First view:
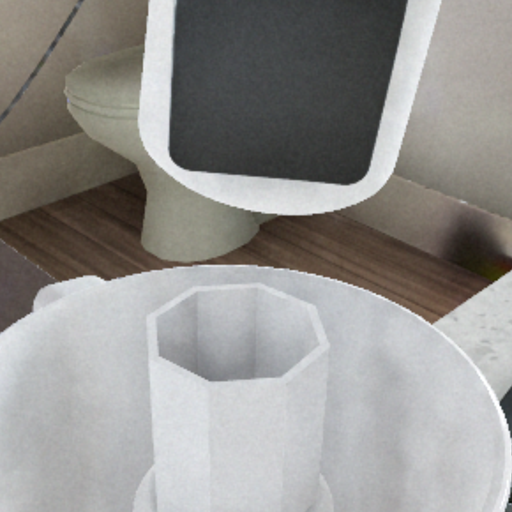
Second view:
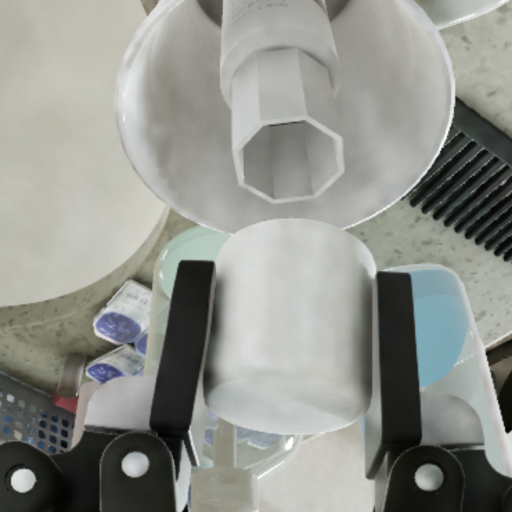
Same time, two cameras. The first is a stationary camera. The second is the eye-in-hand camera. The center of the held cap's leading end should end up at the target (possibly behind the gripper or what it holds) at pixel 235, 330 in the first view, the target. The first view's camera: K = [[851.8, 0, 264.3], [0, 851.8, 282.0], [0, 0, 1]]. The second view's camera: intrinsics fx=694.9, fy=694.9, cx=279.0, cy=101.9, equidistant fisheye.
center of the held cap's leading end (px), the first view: (266, 146)
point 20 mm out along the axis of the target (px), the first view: (236, 214)
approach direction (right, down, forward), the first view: [-0.03, 0.85, 0.52]
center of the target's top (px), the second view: (289, 161)
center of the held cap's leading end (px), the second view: (296, 263)
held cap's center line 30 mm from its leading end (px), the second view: (287, 387)
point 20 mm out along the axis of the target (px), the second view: (295, 217)
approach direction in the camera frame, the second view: [-0.06, -0.57, 0.82]
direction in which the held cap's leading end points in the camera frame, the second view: [0.08, -0.66, 0.75]
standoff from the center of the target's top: 30 mm
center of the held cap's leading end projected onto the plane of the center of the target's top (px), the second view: (287, 173)
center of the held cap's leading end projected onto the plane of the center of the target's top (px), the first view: (260, 332)
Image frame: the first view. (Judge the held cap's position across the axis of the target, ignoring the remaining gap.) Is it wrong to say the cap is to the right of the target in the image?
No
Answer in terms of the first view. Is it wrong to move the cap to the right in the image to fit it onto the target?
Yes
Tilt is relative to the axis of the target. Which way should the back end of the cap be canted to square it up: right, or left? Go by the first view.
It should be canted left.
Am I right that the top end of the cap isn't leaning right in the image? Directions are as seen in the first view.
No
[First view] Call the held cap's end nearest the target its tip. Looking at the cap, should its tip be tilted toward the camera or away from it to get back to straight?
toward
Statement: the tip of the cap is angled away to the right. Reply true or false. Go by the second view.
true
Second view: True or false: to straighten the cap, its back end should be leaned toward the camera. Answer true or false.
true
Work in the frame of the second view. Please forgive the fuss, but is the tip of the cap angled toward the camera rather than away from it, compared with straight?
Yes
